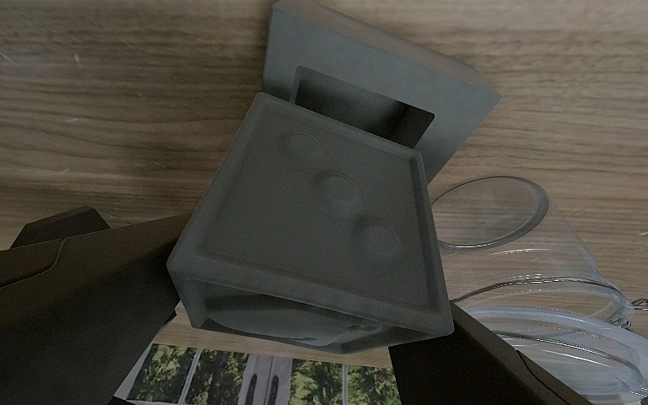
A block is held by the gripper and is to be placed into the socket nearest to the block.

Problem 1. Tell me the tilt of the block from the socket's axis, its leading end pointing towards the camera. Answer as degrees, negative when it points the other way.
6
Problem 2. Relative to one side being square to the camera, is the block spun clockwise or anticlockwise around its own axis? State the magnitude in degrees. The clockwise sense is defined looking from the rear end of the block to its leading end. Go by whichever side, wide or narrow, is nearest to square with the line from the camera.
12° clockwise
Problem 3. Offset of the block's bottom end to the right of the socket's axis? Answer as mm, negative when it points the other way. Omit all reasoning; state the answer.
-9
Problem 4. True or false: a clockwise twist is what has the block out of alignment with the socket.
True
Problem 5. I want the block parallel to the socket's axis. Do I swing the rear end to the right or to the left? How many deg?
1° right
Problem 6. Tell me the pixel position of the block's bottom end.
[318, 177]
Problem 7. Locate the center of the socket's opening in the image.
[343, 150]
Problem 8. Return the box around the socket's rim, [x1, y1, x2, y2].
[273, 64, 436, 206]
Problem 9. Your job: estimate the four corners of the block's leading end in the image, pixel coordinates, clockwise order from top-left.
[258, 88], [422, 151], [352, 229], [243, 197]
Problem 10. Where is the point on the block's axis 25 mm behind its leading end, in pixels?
[309, 232]
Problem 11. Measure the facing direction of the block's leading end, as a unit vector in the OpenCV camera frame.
[0.11, -0.78, 0.61]
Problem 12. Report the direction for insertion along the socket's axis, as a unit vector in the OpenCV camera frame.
[0.09, -0.71, 0.69]
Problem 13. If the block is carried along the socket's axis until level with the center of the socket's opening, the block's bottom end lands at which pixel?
[323, 148]
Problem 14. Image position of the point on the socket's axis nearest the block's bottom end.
[341, 180]
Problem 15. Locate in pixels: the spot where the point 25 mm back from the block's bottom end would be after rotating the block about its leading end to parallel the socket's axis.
[310, 227]
